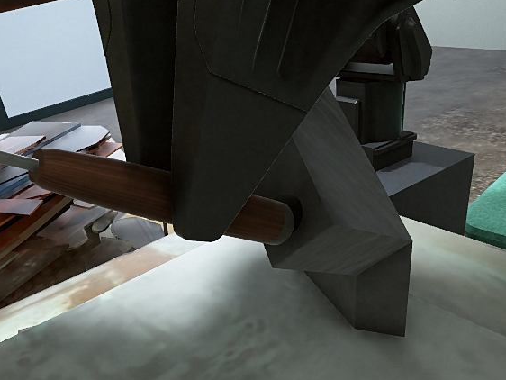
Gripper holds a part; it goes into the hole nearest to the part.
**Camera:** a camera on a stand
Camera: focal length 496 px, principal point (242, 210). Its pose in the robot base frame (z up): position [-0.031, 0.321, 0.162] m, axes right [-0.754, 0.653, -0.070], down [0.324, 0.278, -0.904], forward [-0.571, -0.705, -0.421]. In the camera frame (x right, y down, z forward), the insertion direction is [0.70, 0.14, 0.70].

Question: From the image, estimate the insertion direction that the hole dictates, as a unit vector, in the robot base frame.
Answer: [-0.88, 0.00, -0.47]

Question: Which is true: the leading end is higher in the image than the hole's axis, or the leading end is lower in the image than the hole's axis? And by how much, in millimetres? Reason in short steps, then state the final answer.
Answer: Leading end at (280, 224), hole at (284, 214)
Gap along the axis ≈ 4.3 mm
Pushed straight in, it lands at (290, 226)
Its miss has a component of 10.6 px down in the image
Scale that way ≈ 3.49 px/mm
Offset = 10.6 / 3.49 = 3.0 mm
Answer: Lower, 3.0 mm

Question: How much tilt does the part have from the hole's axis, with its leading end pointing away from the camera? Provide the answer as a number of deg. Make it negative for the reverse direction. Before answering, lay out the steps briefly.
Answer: Leading end at (280, 224)
50 mm back along its center line: (130, 188)
If it were straight, that would be at (125, 195)
The difference has a component of 3.6 px closer to the camera
At about 2.59 px/mm, that's 3.6 / 2.59 = 1.4 mm
Its back end leans asin(1.4 / 50) = 2° that way, so its leading end points farther from the camera
Answer: +2

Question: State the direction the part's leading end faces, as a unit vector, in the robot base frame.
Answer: [-0.86, -0.02, -0.50]

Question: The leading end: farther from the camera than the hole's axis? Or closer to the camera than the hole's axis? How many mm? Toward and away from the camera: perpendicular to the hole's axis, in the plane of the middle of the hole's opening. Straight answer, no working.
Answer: Closer, 2.8 mm

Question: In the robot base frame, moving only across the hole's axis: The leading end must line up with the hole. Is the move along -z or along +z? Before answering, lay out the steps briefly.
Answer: Move down in the image ≈ -3.0 mm, along [0.46, 0.15, -0.87]
Move farther from the camera ≈ 2.8 mm, along [0.07, -0.99, -0.13]
z: -3.0 × -0.87 + 2.8 × -0.13 = 2.2 mm
Answer: +z

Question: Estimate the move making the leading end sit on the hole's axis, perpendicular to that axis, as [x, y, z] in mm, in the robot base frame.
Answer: [-1.2, -3.2, 2.3]

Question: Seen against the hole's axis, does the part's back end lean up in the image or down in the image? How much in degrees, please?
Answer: Up, 2°

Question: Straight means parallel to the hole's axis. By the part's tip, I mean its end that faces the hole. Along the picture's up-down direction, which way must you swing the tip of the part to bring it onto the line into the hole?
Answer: Upward
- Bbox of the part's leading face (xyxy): [264, 204, 297, 244]
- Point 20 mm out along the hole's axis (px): (235, 204)
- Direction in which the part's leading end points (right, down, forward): [0.67, 0.17, 0.72]
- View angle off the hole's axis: 41°
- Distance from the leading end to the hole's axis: 4.1 mm
